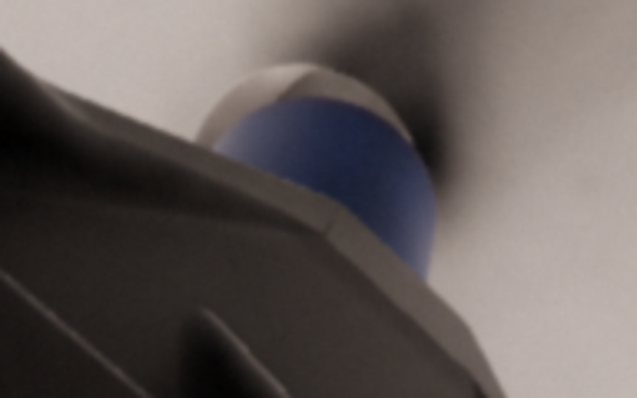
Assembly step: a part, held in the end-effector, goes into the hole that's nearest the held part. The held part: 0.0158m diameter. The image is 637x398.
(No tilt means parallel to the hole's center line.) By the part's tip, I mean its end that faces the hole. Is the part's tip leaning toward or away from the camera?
It's leaning away from the camera.
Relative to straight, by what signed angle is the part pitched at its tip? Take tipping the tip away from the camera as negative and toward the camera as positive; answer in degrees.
-6°
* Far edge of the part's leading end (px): [207, 248]
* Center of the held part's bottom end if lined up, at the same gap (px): [276, 197]
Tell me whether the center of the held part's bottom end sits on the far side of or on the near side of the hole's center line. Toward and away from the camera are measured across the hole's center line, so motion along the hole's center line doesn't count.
Near side
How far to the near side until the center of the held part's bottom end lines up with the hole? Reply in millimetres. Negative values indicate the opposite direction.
-2.4
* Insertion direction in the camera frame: [0.28, -0.10, 0.95]
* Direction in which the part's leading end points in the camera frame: [0.08, -0.36, 0.93]
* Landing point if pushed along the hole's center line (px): [340, 201]
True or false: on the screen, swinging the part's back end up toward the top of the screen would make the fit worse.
False
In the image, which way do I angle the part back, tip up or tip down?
Tip down
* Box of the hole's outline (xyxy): [186, 66, 421, 312]
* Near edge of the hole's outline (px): [415, 153]
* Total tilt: 19°
